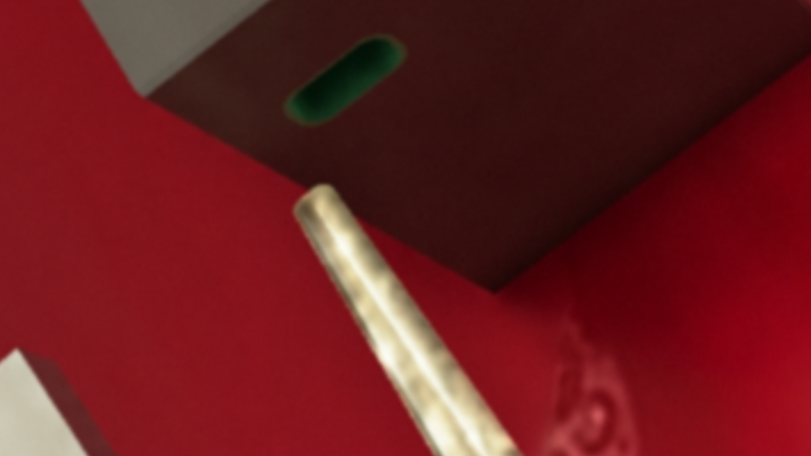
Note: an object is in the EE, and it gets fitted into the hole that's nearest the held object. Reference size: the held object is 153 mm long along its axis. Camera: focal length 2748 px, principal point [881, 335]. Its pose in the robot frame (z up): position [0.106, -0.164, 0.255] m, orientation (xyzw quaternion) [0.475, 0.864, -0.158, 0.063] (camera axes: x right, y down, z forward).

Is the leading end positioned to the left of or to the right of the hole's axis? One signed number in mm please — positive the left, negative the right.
6.2
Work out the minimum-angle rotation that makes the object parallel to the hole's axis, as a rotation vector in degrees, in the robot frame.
[-6, 2, -2]
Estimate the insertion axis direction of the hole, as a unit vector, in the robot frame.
[-0.37, -0.93, 0.00]
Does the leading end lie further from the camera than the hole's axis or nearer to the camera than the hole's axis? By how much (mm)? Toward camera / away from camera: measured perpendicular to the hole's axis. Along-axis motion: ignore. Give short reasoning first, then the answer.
Leading end at [310, 195], hole at [345, 80]
Gap along the axis ≈ 4.5 mm
Pushed straight in, it lands at [279, 145]
Its miss has a component of 21.6 px further from the camera
Scale that way ≈ 7.22 px/mm
Offset = 21.6 / 7.22 = 3.0 mm
Final answer: 3.0 mm further
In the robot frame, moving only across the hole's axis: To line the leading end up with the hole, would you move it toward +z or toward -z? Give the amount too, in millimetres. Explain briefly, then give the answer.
Move to the right ≈ 6.2 mm, along [-0.90, 0.36, -0.23]
Move further from the camera ≈ -3.0 mm, along [0.21, -0.08, -0.97]
z: 6.2 × -0.23 + -3.0 × -0.97 = 1.5 mm
Final answer: 1.5 mm +z
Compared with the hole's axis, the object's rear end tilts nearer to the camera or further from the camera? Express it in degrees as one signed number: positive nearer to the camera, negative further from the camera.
7
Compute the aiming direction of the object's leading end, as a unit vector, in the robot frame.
[-0.33, -0.94, -0.11]
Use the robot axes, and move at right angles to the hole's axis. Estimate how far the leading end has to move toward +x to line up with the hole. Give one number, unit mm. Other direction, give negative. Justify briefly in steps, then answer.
Move to the right ≈ 6.2 mm, along [-0.90, 0.36, -0.23]
Move further from the camera ≈ -3.0 mm, along [0.21, -0.08, -0.97]
x: 6.2 × -0.9 + -3.0 × 0.21 = -6.2 mm
Final answer: -6.2
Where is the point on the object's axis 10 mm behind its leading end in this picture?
[378, 300]
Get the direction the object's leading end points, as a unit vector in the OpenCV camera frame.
[-0.54, -0.72, 0.43]
